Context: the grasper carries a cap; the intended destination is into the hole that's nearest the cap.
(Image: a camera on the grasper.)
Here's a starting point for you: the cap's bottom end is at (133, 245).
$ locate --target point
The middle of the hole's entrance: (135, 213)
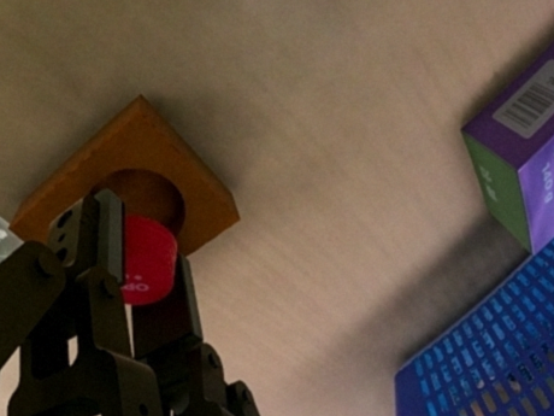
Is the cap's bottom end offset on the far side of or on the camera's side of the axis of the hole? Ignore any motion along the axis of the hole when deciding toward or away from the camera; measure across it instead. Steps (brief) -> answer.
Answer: Leading end at (133, 245), hole at (135, 213)
Gap along the axis ≈ 11.3 mm
Pushed straight in, it lands at (134, 226)
Its miss has a component of 12.6 px away from the camera
Scale that way ≈ 2.42 px/mm
Offset = 12.6 / 2.42 = 5.2 mm
Final answer: far side

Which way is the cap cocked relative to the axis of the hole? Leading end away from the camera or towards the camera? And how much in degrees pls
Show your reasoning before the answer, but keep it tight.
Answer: If it were straight, the cap would be seen about 36° from end-on
It's seen about 51° from end-on
Its back end leans 51 - 36 = 15° away from the camera, so its leading end points towards the camera
Final answer: towards, 15 deg
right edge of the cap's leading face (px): (176, 250)
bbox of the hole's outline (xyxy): [84, 168, 185, 254]
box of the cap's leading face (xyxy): [90, 215, 177, 271]
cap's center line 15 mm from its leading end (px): (127, 282)
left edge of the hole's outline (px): (84, 210)
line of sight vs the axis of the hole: 32 deg
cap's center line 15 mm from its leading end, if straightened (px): (131, 274)
